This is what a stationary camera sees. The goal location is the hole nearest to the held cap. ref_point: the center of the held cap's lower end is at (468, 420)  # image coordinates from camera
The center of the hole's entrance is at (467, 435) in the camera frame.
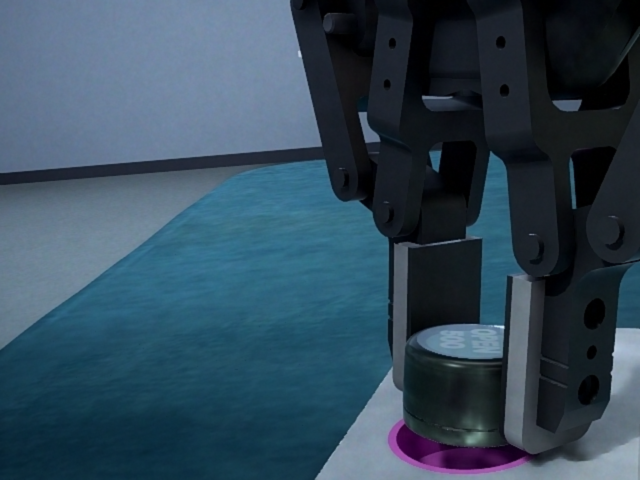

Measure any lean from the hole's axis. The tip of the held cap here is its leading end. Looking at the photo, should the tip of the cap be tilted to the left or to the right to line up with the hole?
To the right.
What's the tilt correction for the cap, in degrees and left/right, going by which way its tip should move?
5° right
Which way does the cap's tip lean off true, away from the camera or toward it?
Toward
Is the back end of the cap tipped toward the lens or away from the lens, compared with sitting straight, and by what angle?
Away from the lens, 2°
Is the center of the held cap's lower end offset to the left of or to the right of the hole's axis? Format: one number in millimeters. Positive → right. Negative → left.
+0.4
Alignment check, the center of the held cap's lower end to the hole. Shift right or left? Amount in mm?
0.4 mm left
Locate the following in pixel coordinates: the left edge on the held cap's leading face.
(402, 417)
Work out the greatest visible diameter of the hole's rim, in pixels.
144
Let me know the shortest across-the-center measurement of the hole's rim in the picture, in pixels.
64
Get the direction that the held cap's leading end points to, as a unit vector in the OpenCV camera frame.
[0.00, 0.98, 0.21]
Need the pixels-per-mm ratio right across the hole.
4.4
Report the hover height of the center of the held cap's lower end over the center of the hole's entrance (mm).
3.7
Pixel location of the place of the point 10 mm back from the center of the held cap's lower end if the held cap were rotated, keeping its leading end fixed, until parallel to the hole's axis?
(465, 379)
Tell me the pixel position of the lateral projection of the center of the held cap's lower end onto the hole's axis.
(466, 420)
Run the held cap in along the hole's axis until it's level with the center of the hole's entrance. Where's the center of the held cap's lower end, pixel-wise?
(469, 435)
